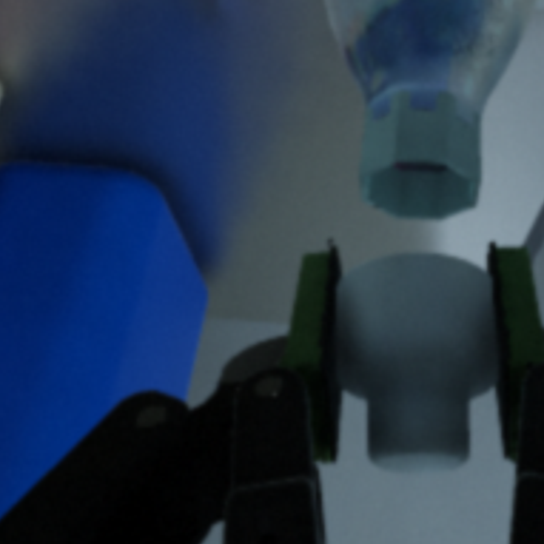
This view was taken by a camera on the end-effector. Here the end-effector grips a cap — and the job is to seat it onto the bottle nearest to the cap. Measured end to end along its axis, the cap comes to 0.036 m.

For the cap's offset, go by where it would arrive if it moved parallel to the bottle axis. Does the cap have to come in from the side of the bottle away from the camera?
Yes

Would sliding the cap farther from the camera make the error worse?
Yes

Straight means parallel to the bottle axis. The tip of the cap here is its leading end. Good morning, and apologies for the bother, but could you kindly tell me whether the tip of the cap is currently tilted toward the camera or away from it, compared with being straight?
Away
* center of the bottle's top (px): (419, 191)
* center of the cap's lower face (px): (416, 288)
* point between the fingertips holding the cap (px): (416, 281)
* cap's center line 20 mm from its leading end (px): (417, 379)
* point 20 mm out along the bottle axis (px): (415, 271)
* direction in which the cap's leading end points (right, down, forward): [0.00, -0.81, 0.59]
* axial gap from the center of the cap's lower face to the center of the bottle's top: 22.4 mm
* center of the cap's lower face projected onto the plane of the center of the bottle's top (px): (420, 198)
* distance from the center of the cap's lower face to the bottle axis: 3.2 mm
